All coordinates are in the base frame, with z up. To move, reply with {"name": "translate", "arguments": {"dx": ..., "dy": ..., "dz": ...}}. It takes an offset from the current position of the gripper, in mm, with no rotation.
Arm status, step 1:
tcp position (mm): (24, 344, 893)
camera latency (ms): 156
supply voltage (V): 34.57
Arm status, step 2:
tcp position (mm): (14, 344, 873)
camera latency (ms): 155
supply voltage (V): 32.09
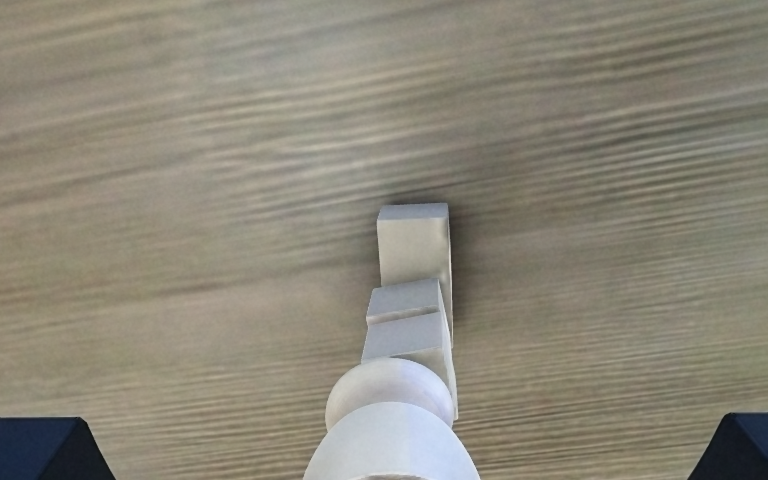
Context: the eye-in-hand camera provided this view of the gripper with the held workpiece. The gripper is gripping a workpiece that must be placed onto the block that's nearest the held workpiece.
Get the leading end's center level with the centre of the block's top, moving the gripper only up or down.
{"name": "translate", "arguments": {"dx": 0, "dy": 0, "dz": -16}}
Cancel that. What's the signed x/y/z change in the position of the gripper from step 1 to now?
(-10, 0, -20)
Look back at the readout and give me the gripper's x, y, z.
(14, 344, 873)
